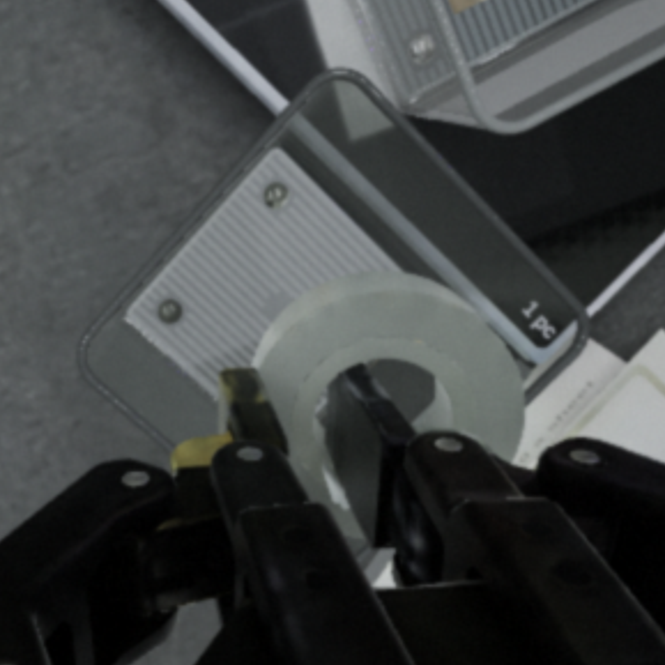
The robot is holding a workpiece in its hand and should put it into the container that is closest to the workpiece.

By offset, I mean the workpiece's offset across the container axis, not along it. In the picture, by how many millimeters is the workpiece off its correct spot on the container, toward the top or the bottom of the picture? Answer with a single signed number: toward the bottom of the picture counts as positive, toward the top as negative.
+4.7 mm
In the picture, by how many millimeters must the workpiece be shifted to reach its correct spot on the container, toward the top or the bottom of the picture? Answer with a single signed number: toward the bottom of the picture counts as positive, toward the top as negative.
-4.7 mm
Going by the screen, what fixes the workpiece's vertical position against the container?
Bring it higher
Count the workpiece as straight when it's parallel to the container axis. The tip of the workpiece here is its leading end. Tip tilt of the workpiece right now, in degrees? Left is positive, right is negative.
-11°
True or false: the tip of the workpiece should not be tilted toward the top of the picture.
True
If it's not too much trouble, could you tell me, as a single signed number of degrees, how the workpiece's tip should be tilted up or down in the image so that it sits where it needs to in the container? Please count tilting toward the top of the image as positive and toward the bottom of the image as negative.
-6°
